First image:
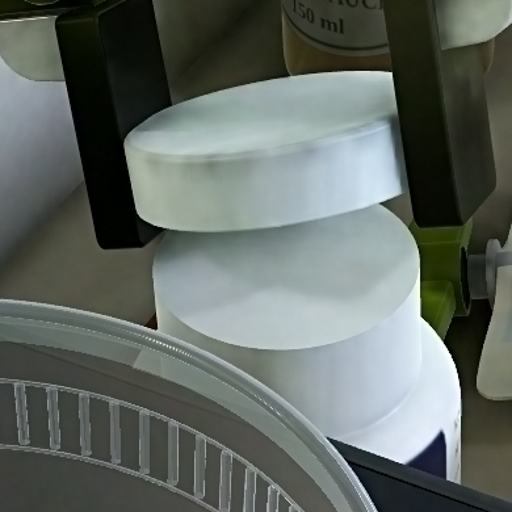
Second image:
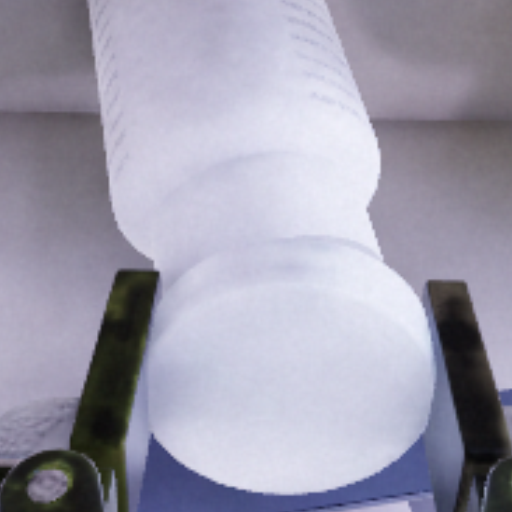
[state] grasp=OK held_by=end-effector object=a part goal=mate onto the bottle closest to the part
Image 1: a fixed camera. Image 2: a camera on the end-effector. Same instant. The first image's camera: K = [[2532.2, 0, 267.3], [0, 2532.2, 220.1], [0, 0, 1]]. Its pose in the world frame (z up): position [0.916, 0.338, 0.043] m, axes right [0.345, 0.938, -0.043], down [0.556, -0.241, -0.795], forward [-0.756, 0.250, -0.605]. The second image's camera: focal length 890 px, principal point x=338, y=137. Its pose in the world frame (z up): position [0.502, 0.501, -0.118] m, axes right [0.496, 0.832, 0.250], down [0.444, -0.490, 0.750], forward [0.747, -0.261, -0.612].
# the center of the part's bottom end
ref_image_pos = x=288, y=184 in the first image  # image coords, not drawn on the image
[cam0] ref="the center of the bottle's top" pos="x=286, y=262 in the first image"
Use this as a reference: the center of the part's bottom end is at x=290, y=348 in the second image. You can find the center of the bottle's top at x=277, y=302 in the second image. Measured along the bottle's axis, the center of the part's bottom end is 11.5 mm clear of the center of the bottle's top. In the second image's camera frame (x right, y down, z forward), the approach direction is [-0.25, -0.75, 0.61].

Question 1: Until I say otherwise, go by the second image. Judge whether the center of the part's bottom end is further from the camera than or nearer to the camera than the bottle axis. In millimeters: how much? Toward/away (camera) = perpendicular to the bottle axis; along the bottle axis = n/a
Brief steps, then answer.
The second image: leading end at x=290, y=348, bottle at x=277, y=302
The first image: leading end at x=288, y=184, bottle at x=286, y=262
Let g be the gap along the axis, d the offset away from the second image's camera, and s the offset to the right in the second image
s ≈ 0.3 mm
In the second image it looks 7.8 mm out along the axis: 0.88 g + 0.48 d = 7.8
In the first image it looks 11.8 mm out along the axis: 0.79 g - 0.61 d - 0.09 s = 11.8
Solving: g = 11.4 mm, d = -4.6 mm
Final answer: Nearer, 4.6 mm
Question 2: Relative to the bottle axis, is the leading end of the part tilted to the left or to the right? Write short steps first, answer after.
Leading end at x=290, y=348
10 mm back along its center line: x=290, y=393
If it were straight, that would be at x=303, y=403
The difference has a component of 10.9 px to the left
At about 6.34 px/mm, that's 10.9 / 6.34 = 1.7 mm
Its tail end leans asin(1.7 / 10) = 10° that way, so its leading end points to the right
Final answer: Right
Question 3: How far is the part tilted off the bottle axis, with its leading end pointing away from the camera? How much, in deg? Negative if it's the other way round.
+20
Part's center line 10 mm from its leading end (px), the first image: x=277, y=120
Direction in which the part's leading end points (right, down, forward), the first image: [0.17, 0.95, 0.27]
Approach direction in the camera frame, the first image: [0.04, 0.80, 0.60]
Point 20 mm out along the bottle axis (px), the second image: x=302, y=406
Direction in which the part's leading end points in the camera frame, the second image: [-0.04, -0.52, 0.85]
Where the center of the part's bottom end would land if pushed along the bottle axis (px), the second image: x=276, y=289
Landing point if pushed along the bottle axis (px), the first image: x=291, y=244
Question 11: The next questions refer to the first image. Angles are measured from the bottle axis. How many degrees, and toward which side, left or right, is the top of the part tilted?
7 degrees, left
